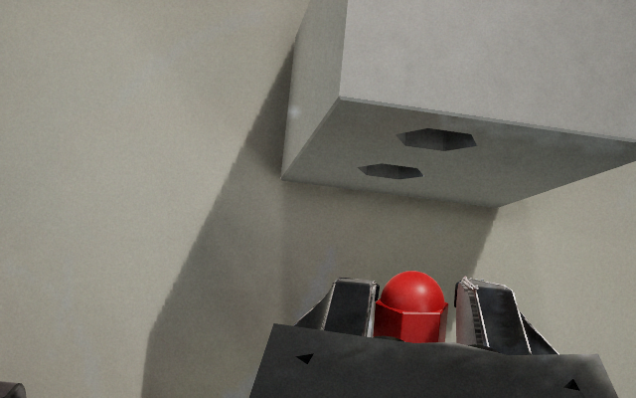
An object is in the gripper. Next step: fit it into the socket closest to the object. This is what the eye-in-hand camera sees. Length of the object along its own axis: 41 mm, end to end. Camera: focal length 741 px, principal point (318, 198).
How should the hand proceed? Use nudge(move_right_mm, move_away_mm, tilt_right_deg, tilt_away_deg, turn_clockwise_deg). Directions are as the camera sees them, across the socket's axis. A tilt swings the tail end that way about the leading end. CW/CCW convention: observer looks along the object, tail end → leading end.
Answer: nudge(2.6, 5.7, 1, -19, 0)
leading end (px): (415, 271)
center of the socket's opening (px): (436, 140)
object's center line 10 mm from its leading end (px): (410, 317)
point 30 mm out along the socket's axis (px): (427, 274)
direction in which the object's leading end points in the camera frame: [0.06, -0.99, -0.16]
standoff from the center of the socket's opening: 30.2 mm
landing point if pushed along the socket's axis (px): (425, 132)
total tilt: 19°
